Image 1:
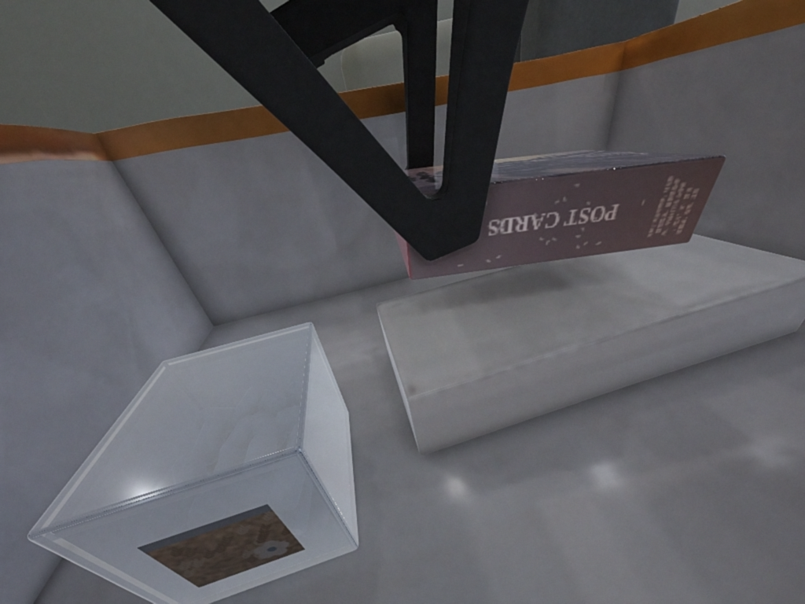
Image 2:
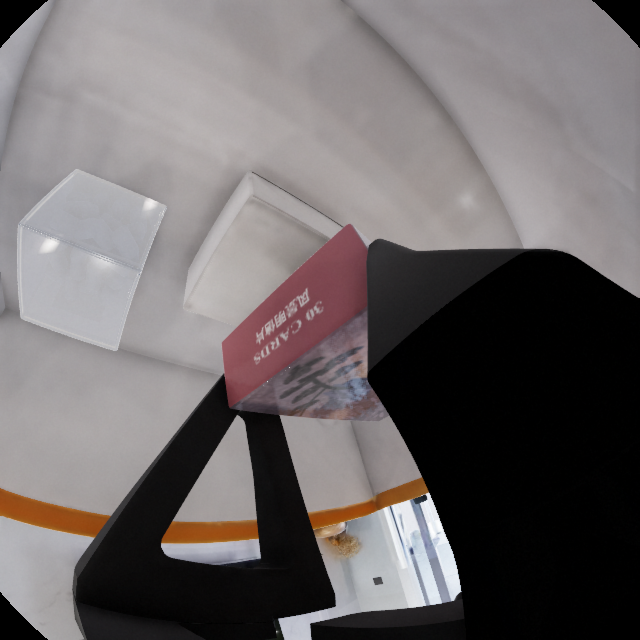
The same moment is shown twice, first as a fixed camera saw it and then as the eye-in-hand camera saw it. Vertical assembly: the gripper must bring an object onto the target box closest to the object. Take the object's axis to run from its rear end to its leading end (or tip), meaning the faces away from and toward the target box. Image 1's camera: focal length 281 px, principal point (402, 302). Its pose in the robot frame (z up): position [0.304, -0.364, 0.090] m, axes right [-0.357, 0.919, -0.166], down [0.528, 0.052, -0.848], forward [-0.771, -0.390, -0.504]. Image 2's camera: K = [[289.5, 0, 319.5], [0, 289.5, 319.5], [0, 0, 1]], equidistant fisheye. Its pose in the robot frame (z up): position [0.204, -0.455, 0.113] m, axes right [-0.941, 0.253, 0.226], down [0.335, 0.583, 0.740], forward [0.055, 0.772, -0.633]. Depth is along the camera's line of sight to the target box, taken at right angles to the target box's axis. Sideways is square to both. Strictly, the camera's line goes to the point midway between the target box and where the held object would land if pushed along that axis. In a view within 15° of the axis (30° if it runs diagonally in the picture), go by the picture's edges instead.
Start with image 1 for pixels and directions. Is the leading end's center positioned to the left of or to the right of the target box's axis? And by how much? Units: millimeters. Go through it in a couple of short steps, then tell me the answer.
Leading end at (511, 235), target box at (574, 286)
Gap along the axis ≈ 21.7 mm
Pushed straight on, it lands at (510, 287)
Its miss has a component of 64.2 px to the left
Scale that way ≈ 2.85 px/mm
Offset = 64.2 / 2.85 = 22.5 mm
Final answer: Left, 22.5 mm
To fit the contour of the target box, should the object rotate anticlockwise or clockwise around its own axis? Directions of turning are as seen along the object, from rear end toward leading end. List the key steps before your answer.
Across its leading end, its midline runs from (399, 250) to (619, 221)
Matched to the target box, that would run from (401, 254) to (608, 218)
So it's rolled about 7° clockwise
Final answer: Anticlockwise
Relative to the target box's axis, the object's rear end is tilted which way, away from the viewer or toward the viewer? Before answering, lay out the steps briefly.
Leading end at (511, 235)
20 mm back along its center line: (517, 175)
If it were straight, that would be at (513, 176)
The difference has a component of 0.4 px away from the viewer
At about 0.68 px/mm, that's 0.4 / 0.68 = 0.6 mm
Its rear end leans asin(0.6 / 20) = 2° that way, so its leading end points toward the viewer
Final answer: Away
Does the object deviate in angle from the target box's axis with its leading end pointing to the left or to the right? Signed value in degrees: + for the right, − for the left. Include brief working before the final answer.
Leading end at (511, 235)
20 mm back along its center line: (517, 175)
If it were straight, that would be at (513, 176)
The difference has a component of 4.2 px to the right
At about 3.28 px/mm, that's 4.2 / 3.28 = 1.3 mm
Its rear end leans asin(1.3 / 20) = 4° that way, so its leading end points to the left
Final answer: -4
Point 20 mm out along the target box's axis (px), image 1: (583, 235)
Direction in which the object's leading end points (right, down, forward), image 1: [0.09, 0.86, 0.51]
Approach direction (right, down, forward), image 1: [0.17, 0.85, 0.50]
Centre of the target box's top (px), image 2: (355, 321)
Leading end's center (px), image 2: (358, 331)
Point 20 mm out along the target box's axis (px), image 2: (369, 355)
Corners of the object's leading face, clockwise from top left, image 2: (219, 341), (348, 219), (451, 323), (361, 381)
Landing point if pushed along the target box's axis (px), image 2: (342, 290)
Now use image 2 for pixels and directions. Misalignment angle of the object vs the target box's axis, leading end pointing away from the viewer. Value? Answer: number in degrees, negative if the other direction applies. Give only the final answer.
-4
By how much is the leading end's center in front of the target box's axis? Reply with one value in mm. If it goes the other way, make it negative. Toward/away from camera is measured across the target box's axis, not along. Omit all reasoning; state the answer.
+22.8
